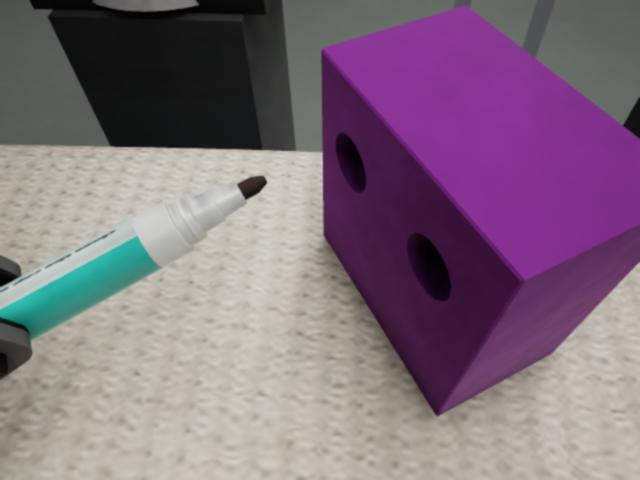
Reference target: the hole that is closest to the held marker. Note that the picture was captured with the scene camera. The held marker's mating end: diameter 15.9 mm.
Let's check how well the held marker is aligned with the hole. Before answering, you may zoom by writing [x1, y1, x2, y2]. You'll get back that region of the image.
[40, 0, 410, 370]
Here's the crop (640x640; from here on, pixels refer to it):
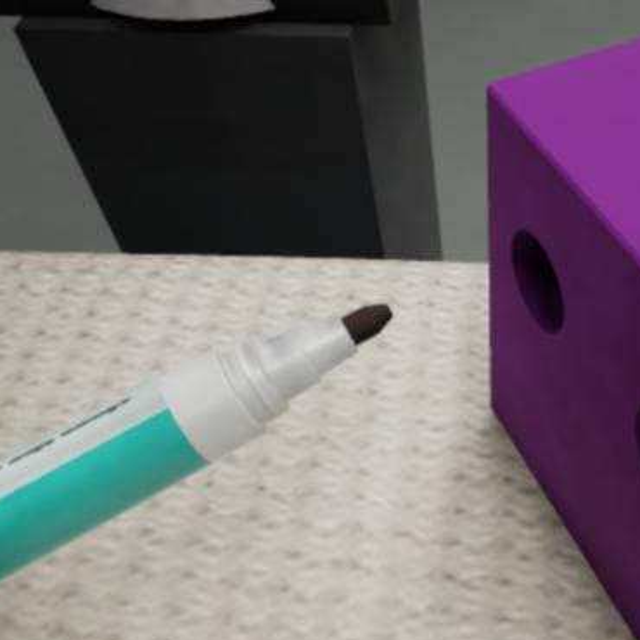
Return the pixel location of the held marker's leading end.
(390,309)
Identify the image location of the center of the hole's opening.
(536,282)
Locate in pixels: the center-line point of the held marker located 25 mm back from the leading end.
(251,384)
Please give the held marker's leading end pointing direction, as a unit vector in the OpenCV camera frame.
[0.87, -0.49, 0.09]
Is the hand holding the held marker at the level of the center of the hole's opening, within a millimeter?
No
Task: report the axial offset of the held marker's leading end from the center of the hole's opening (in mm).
26.2
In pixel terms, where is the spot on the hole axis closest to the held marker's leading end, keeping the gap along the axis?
(396,334)
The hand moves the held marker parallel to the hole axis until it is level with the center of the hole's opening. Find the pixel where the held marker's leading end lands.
(534,257)
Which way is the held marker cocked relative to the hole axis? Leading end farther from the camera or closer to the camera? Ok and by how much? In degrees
8° closer
